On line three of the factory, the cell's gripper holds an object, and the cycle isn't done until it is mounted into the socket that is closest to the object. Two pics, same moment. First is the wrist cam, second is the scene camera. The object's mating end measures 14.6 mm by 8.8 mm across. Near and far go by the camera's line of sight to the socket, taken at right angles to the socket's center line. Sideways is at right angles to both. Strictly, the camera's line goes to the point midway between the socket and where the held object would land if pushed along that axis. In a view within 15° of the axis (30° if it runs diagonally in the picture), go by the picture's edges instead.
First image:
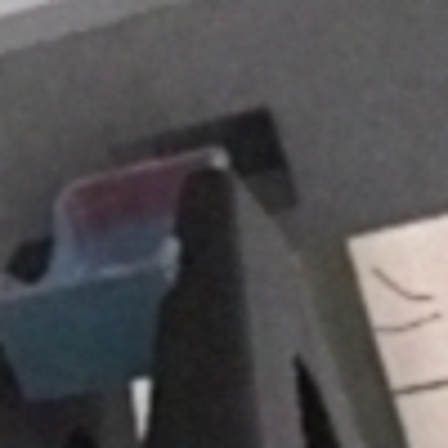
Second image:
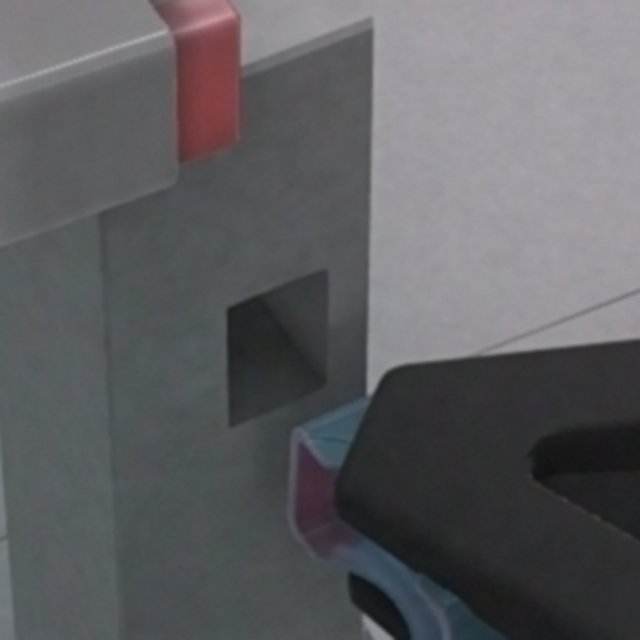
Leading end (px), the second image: [331, 452]
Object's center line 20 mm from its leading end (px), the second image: [468, 619]

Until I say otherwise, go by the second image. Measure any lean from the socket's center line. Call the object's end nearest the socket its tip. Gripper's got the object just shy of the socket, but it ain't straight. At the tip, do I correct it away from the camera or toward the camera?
Away

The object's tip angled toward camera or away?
toward
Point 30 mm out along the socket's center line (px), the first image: [135, 302]
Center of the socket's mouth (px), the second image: [278, 348]

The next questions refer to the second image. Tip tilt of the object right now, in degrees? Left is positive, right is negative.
+2°
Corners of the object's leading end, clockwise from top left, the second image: [290, 421], [378, 376], [371, 481], [285, 525]

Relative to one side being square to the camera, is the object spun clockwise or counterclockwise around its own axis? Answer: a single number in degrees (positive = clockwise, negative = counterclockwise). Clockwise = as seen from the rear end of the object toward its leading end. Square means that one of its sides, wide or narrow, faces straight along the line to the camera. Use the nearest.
24
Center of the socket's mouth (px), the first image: [203, 176]
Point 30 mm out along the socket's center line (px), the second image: [457, 590]
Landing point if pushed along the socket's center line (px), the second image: [266, 363]
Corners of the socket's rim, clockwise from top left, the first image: [106, 147], [269, 104], [302, 206], [140, 246]
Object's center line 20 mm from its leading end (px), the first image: [102, 320]

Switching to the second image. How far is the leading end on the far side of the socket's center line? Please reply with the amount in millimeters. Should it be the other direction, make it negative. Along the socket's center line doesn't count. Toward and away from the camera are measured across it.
0.7

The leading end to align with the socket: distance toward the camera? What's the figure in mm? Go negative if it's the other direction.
0.7
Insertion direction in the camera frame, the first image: [0.24, -0.21, 0.95]
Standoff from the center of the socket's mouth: 11.4 mm
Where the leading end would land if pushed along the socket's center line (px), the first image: [186, 167]
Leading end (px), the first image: [162, 209]
